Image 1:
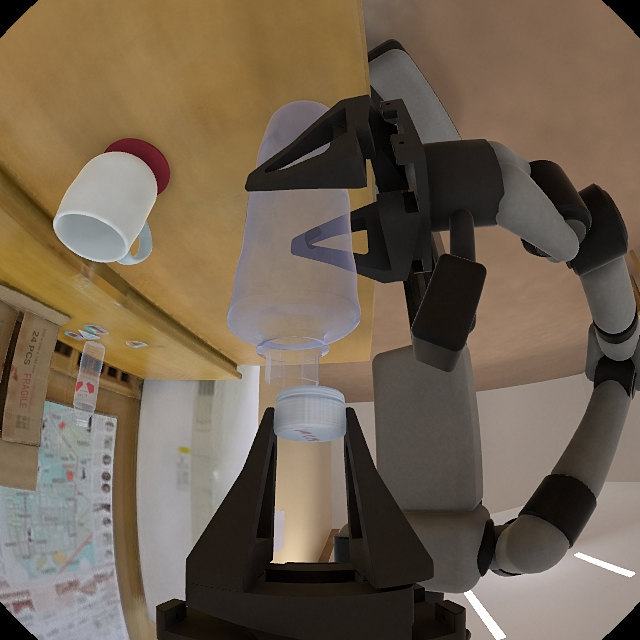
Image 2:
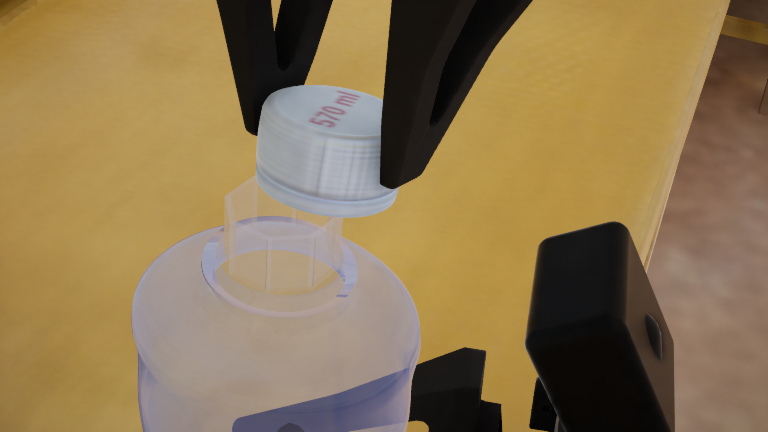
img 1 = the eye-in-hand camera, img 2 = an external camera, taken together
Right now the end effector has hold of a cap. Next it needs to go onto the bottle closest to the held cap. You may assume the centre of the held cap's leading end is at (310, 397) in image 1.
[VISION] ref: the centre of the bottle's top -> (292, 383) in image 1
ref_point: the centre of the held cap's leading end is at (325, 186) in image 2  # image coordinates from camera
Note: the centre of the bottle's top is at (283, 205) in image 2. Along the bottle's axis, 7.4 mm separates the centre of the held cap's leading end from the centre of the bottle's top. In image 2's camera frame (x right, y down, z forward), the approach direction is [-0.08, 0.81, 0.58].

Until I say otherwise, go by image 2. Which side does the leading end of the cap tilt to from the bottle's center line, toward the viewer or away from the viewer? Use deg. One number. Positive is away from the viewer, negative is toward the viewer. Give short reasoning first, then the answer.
Leading end at (325, 186)
10 mm back along its center line: (332, 145)
If it were straight, that would be at (328, 148)
The difference has a component of 4.1 px away from the viewer
At about 2.44 px/mm, that's 4.1 / 2.44 = 1.7 mm
Its tail end leans asin(1.7 / 10) = 10° that way, so its leading end points toward the viewer
=> -10
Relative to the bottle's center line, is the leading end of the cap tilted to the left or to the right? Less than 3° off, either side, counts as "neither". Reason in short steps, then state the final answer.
Leading end at (325, 186)
10 mm back along its center line: (332, 145)
If it were straight, that would be at (328, 148)
The difference has a component of 4.4 px to the right
At about 4.54 px/mm, that's 4.4 / 4.54 = 1.0 mm
Its tail end leans asin(1.0 / 10) = 6° that way, so its leading end points to the left
=> left
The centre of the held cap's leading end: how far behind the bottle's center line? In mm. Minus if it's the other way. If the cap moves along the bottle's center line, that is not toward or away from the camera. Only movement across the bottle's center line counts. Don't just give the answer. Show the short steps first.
Image 2: leading end at (325, 186), bottle at (283, 205)
Image 1: leading end at (310, 397), bottle at (292, 383)
Let g be the gap along the axis, d the offset away from image 2's camera, and s the offset to the right in image 2
s ≈ 9.3 mm
In image 2 it looks 4.8 mm out along the axis: 0.82 g + 0.58 d - 0.01 s = 4.8
In image 1 it looks 6.5 mm out along the axis: 0.98 g - 0.17 d - 0.12 s = 6.5
Solving: g = 7.4 mm, d = -2.0 mm
=> -2.0
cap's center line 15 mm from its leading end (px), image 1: (310, 428)
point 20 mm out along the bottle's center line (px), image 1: (291, 424)
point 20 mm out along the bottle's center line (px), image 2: (286, 131)
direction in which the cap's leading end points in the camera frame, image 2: [-0.17, 0.89, 0.42]
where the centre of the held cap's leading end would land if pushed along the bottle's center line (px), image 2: (324, 212)
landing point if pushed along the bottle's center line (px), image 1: (310, 382)
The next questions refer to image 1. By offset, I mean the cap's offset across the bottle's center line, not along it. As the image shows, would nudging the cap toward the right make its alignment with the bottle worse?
Yes
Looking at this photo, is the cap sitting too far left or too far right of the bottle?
It's sitting too far right.
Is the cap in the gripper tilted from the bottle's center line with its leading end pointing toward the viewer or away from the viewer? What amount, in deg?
away, 11°
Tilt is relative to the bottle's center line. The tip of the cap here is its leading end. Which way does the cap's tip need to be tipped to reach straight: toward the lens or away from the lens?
Toward the lens, by 11°.
